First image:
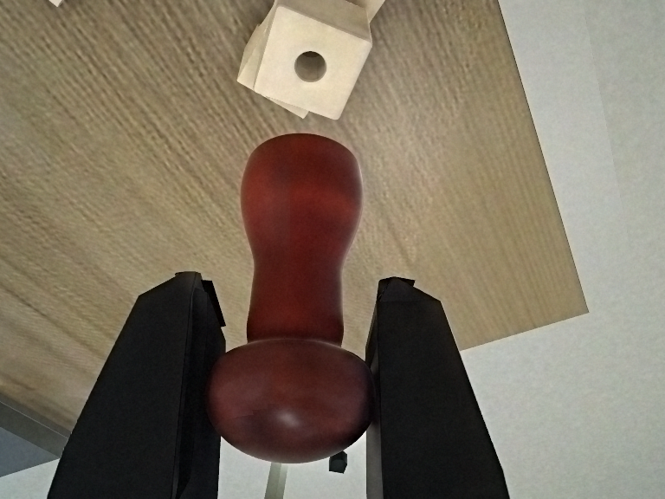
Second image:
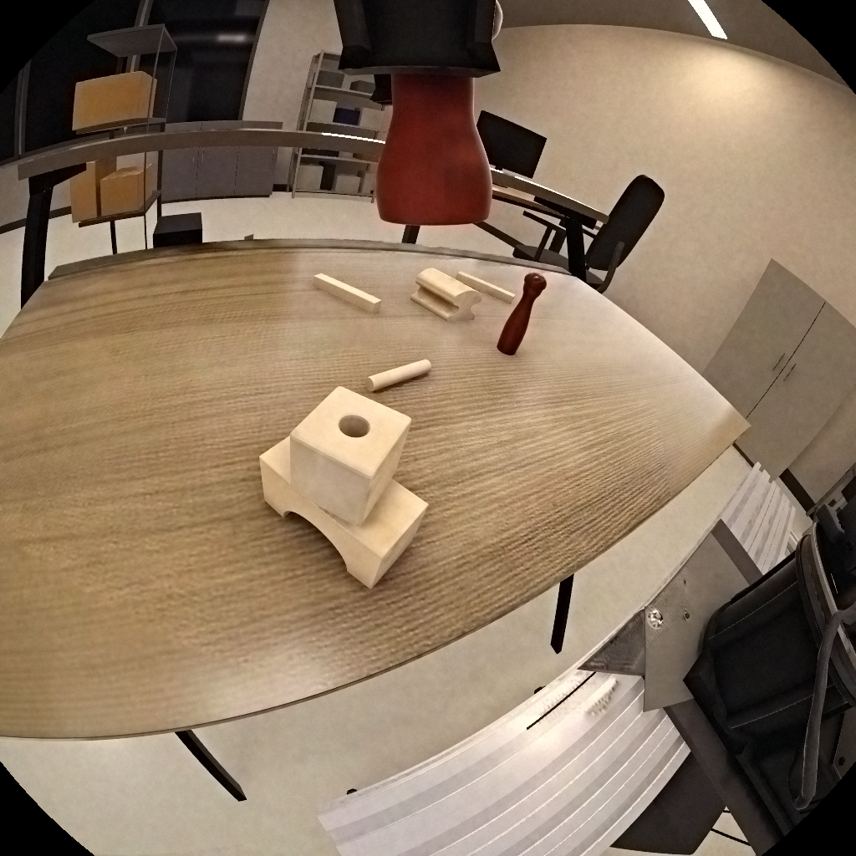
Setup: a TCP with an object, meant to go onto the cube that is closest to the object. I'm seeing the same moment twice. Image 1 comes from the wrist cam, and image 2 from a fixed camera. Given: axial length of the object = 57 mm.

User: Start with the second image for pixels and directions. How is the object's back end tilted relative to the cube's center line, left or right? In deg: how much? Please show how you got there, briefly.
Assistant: Leading end at [434, 216]
30 mm back along its center line: [432, 86]
If it were straight, that would be at [472, 91]
The difference has a component of 39.8 px left
At about 4.97 px/mm, that's 39.8 / 4.97 = 8.0 mm
Its back end leans asin(8.0 / 30) = 15° that way, so its leading end points right
Final answer: Left, 15°

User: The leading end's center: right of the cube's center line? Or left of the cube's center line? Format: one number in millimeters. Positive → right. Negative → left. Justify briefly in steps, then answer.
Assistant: Leading end at [434, 216], cube at [353, 424]
Gap along the axis ≈ 65.5 mm
Pushed straight on, it lands at [378, 428]
Its miss has a component of 25.3 px right
Scale that way ≈ 3.2 px/mm
Offset = 25.3 / 3.2 = 7.9 mm
Final answer: 7.9

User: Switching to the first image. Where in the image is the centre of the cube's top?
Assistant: [310, 68]

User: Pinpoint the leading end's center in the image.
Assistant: [303, 170]

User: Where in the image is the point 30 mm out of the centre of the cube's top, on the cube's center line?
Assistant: [308, 118]

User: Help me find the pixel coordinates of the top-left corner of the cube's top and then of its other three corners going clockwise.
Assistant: [277, 4], [374, 43], [338, 123], [249, 92]

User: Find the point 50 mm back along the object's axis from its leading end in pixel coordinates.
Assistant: [290, 414]

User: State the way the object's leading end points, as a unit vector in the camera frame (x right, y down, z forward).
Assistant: [0.01, -0.86, 0.51]

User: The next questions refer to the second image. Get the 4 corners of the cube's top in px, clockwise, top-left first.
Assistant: [287, 433], [339, 382], [413, 417], [372, 477]

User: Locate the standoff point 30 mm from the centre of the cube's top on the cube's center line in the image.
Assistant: [368, 342]

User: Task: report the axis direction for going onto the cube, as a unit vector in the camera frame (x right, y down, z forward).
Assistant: [-0.26, 0.71, 0.66]

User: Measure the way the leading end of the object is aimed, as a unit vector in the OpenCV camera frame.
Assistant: [0.01, 0.75, 0.66]

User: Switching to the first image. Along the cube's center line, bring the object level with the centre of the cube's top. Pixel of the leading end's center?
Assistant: [308, 43]

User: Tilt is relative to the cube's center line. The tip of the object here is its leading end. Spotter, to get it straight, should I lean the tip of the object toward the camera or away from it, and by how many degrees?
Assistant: Away from the camera, 16°

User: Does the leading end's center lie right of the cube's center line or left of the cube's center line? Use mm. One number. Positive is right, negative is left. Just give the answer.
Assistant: -0.7
